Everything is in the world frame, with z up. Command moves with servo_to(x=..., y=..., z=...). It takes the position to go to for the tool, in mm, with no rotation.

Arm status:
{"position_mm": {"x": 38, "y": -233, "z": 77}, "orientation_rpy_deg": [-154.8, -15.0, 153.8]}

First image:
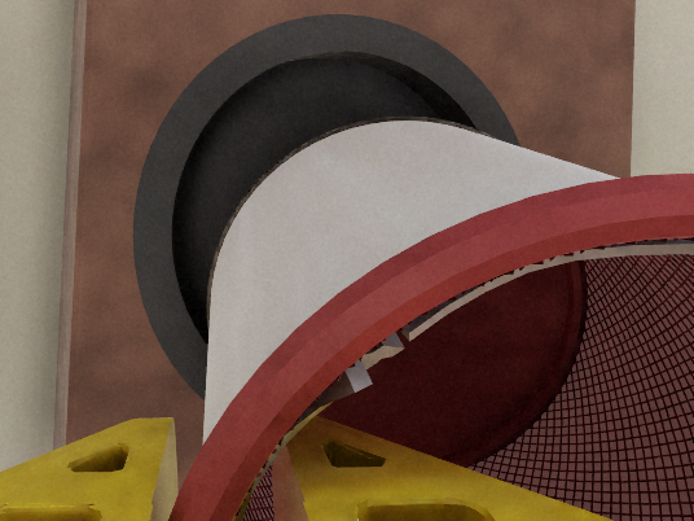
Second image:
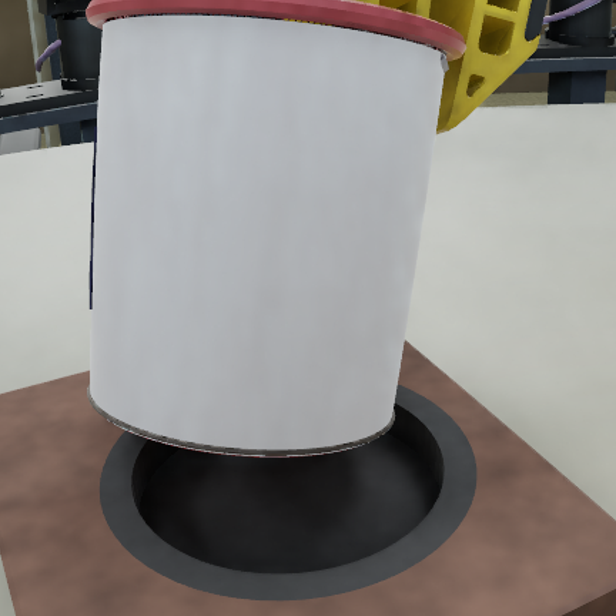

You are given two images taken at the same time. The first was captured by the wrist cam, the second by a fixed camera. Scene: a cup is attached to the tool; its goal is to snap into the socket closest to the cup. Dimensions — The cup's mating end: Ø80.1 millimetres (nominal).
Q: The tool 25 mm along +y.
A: servo_to(x=38, y=-208, z=77)
